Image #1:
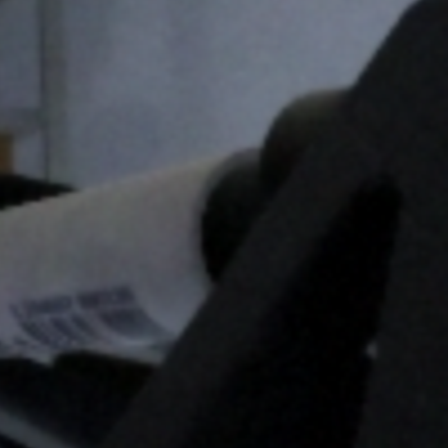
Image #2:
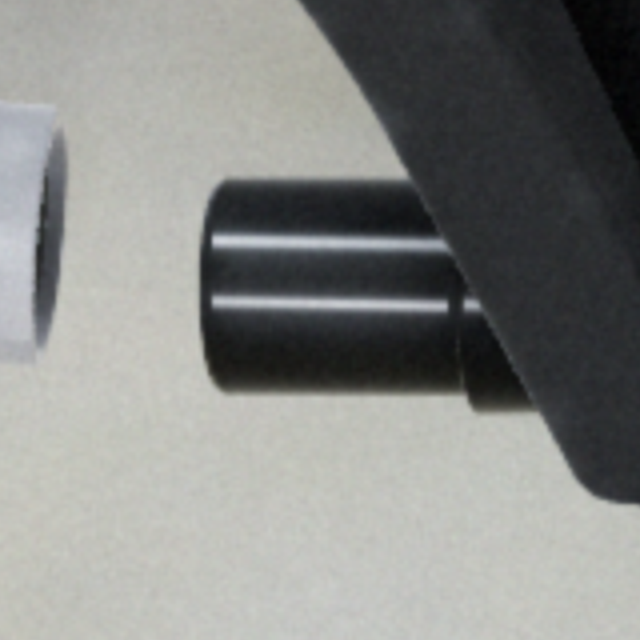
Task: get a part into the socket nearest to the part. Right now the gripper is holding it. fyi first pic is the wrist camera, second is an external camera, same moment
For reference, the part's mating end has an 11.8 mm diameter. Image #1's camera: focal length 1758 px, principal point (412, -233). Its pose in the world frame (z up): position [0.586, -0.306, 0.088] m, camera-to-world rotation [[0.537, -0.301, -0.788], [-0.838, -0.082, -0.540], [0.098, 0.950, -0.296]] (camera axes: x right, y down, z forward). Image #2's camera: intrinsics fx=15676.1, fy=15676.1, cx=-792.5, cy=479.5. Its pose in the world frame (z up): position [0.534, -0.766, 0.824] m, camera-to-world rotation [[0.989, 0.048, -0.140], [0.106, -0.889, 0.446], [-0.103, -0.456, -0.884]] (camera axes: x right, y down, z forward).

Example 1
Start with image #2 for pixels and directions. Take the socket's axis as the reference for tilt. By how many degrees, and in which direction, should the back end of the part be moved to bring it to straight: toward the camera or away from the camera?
4°, away from the camera

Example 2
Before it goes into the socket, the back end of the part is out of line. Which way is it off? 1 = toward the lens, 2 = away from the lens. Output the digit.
1

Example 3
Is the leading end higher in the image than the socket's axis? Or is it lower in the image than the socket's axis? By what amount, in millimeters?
1.8 mm lower

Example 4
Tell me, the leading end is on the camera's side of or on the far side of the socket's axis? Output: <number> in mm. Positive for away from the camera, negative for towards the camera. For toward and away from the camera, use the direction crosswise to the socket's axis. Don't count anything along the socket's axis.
3.8

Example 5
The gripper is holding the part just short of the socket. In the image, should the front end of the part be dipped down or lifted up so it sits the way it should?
up

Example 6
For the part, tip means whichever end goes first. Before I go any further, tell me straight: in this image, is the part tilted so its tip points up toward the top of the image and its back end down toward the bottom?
No
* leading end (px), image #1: (324, 169)
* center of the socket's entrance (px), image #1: (269, 237)
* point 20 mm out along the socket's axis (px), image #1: (418, 211)
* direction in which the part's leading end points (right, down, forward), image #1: [-0.55, 0.20, 0.81]
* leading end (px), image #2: (215, 286)
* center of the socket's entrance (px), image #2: (50, 237)
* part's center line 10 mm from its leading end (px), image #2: (399, 286)
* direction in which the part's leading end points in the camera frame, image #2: [-0.97, 0.00, 0.24]
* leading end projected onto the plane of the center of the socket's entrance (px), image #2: (55, 271)
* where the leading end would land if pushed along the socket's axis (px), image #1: (264, 182)
